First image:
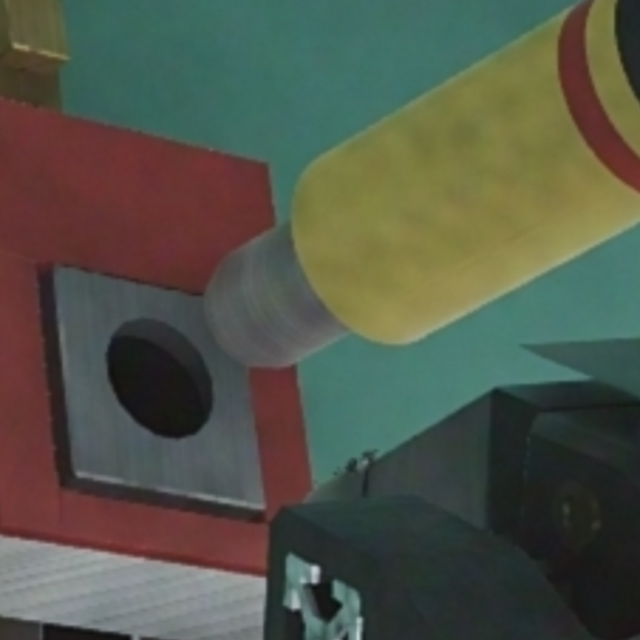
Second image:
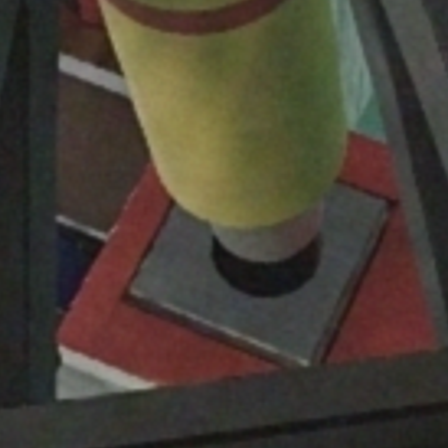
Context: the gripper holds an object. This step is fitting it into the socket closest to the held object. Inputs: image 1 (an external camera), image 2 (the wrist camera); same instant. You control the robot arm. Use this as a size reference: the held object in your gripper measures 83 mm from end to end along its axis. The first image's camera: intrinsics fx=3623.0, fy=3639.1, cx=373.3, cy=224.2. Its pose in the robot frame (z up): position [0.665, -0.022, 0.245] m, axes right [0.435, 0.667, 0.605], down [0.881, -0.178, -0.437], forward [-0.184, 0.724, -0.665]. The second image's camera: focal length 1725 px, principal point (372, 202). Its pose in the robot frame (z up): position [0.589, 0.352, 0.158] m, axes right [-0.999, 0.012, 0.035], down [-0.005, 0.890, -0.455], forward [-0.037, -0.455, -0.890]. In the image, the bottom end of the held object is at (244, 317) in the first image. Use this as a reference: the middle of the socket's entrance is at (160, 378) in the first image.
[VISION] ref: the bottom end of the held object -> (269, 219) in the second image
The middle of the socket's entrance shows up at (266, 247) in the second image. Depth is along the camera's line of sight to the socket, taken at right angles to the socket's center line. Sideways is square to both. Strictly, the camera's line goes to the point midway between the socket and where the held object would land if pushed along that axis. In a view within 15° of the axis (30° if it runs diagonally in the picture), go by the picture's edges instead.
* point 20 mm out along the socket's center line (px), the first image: (264, 302)
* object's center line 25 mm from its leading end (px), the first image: (393, 234)
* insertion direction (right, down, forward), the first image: [-0.61, 0.44, 0.67]
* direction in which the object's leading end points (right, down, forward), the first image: [-0.65, 0.37, 0.66]
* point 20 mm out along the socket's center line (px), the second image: (263, 176)
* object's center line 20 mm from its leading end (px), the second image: (251, 145)
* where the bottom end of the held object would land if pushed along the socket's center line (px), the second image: (271, 265)
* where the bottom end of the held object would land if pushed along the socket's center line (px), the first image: (174, 368)

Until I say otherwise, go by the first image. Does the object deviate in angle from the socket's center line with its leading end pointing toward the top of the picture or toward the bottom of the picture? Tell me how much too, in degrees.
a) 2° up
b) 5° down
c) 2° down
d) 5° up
d

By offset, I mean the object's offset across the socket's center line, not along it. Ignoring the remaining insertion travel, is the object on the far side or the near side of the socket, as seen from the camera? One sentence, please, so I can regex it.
It is on the far side.

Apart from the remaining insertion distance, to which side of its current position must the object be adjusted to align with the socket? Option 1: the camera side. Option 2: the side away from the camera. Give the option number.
1

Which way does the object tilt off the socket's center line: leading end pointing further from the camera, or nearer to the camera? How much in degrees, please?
0°
